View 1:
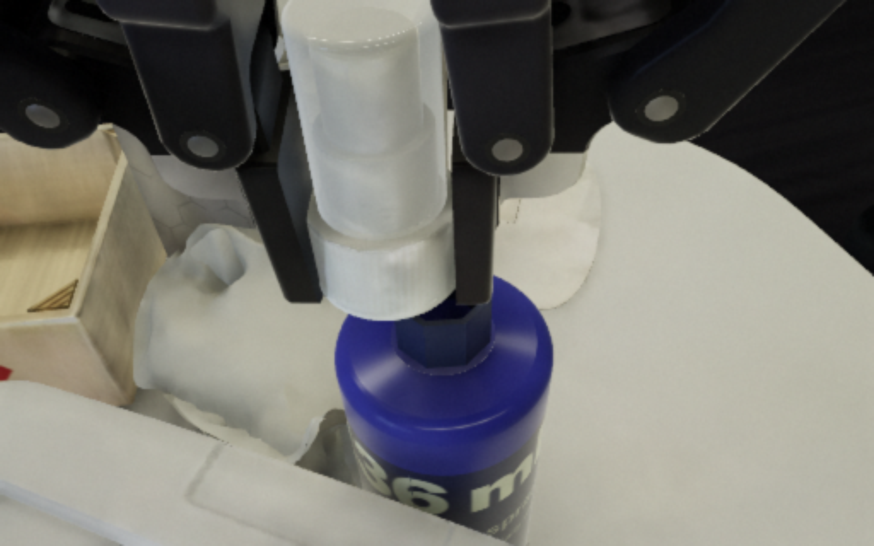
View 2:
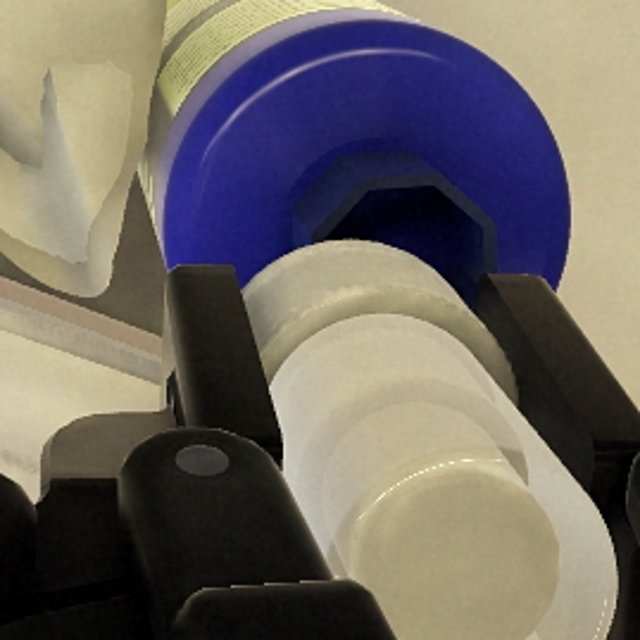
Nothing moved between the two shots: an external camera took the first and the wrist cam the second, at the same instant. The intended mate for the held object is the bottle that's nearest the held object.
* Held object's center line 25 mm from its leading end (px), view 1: (377, 158)
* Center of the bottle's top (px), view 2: (405, 266)
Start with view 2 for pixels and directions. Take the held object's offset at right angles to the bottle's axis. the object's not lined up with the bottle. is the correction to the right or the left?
to the right
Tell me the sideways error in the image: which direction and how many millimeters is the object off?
Left, 9 mm
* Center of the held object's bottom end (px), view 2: (344, 371)
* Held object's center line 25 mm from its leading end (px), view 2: (396, 461)
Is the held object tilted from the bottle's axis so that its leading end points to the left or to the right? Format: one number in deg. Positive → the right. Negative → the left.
0
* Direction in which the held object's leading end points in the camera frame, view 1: [0.03, 0.68, 0.73]
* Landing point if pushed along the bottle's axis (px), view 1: (395, 314)
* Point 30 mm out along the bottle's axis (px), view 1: (437, 175)
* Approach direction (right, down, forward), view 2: [-0.05, -0.13, 0.99]
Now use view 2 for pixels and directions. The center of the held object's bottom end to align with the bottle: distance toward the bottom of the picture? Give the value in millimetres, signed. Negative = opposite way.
-7
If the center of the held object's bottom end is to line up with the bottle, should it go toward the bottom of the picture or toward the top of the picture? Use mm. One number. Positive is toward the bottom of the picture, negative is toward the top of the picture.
-7
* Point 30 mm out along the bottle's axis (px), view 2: (476, 345)
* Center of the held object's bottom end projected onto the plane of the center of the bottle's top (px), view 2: (320, 330)
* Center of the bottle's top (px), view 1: (441, 287)
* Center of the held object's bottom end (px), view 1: (390, 264)
